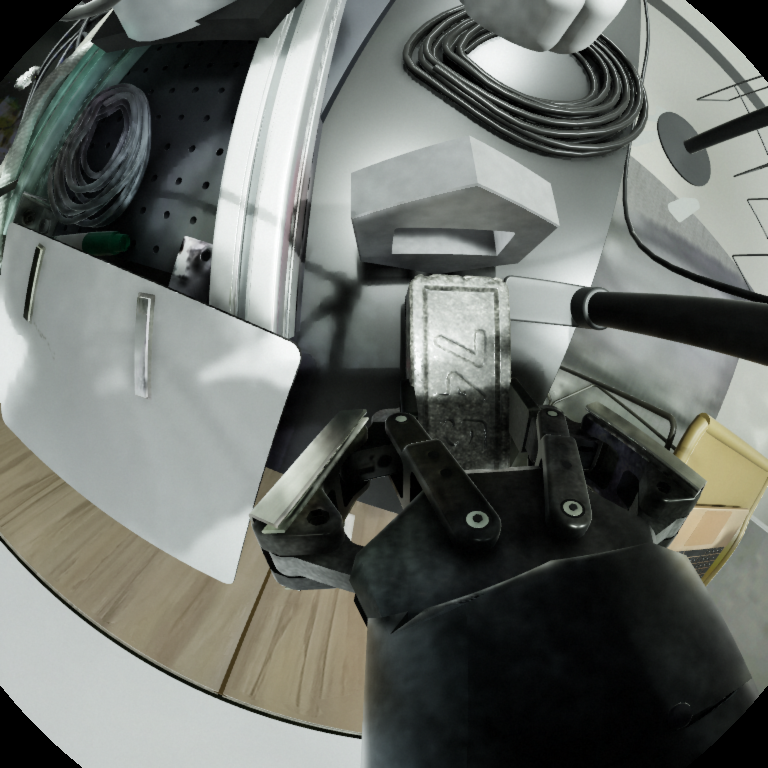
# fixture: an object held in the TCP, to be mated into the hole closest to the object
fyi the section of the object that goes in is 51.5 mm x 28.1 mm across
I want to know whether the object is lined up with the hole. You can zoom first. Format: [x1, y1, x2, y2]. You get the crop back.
[240, 180, 630, 570]
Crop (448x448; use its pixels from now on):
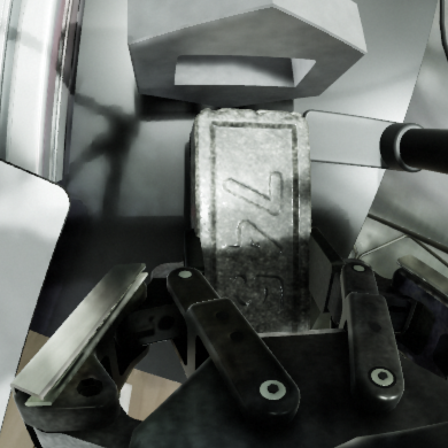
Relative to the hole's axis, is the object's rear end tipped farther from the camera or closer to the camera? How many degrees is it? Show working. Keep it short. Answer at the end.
If it were straight, the object would be seen about 73° from end-on
It's seen about 74° from end-on
Its rear end leans 74 - 73 = 1° farther from the camera, so its leading end points closer to the camera
=> 1° farther
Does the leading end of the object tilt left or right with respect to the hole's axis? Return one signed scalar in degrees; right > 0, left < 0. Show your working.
Leading end at (246, 115)
50 mm back along its center line: (249, 224)
If it were straight, that would be at (251, 224)
The difference has a component of 1.6 px left
At about 2.24 px/mm, that's 1.6 / 2.24 = 0.7 mm
Its rear end leans asin(0.7 / 50) = 1° that way, so its leading end points right
=> 1
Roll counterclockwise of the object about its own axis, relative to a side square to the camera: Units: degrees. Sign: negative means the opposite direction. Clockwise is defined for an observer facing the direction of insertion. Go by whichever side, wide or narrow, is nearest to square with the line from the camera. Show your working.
Across its leading end, its midline runs from (198, 114) to (291, 116)
Square to the camera, that would run from (198, 117) to (293, 113)
So it's rolled about 12° clockwise
=> -12
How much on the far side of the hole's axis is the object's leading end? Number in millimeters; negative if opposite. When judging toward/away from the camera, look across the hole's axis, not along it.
31.7
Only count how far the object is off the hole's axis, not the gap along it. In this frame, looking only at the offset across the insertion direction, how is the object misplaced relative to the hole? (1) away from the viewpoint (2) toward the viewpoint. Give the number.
1
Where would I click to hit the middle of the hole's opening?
(242, 71)
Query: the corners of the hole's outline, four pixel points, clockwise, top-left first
(175, 55), (318, 60), (295, 87), (174, 85)
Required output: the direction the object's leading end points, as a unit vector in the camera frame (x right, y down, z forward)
[-0.02, -1.00, -0.02]
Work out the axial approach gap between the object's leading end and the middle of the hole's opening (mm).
8.3
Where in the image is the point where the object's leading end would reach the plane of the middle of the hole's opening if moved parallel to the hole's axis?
(244, 98)
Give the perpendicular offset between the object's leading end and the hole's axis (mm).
31.7
